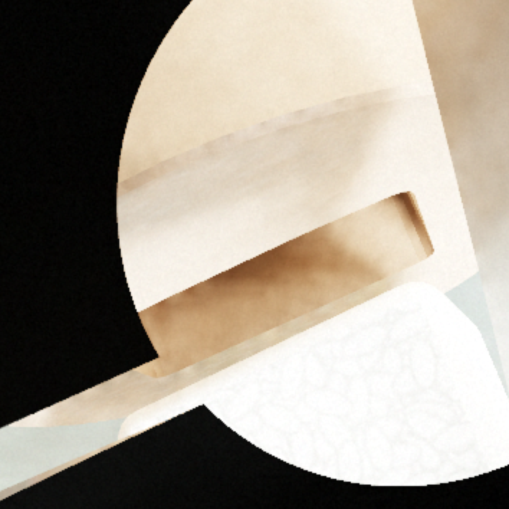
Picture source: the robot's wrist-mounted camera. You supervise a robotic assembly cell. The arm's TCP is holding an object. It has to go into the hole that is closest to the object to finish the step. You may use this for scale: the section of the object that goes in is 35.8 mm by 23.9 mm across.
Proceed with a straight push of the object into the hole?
Not yet. Twist the object 6 degrees clockwise, as seen from its rear end. Then slide it straight in.

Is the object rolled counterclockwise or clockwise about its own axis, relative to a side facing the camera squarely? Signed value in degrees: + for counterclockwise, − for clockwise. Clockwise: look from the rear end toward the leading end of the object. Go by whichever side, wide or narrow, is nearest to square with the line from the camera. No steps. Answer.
15
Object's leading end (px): (295, 361)
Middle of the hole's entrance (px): (266, 296)
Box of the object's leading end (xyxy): [107, 266, 464, 431]
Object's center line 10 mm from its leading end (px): (329, 448)
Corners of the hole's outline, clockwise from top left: (67, 344), (410, 183), (436, 254), (158, 379)
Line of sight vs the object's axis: 76 degrees
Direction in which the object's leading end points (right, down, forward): [-0.35, -0.92, 0.16]
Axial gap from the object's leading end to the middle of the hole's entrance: 8 mm
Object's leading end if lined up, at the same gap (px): (292, 363)
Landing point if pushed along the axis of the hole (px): (269, 294)
